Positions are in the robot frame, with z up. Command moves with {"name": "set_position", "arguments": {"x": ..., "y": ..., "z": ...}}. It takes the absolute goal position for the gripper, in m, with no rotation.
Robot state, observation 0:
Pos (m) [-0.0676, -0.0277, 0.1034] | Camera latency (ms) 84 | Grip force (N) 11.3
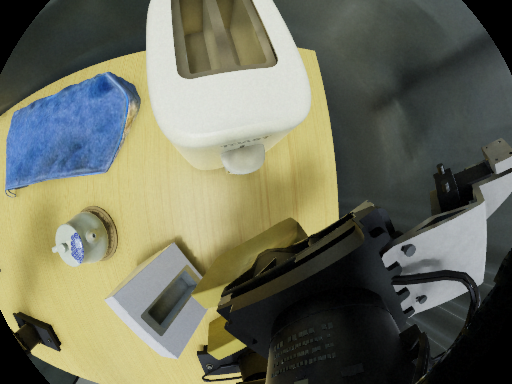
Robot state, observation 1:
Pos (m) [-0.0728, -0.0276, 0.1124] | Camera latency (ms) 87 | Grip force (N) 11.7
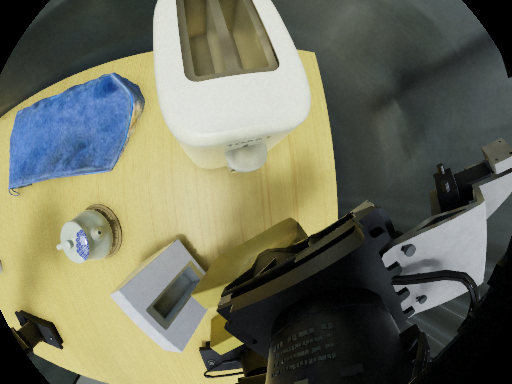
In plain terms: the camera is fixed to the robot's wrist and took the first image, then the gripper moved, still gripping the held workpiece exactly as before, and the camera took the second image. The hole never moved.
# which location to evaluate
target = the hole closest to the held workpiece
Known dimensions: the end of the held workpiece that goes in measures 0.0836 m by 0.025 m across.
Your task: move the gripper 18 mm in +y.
{"name": "set_position", "arguments": {"x": -0.0728, "y": -0.0096, "z": 0.1124}}
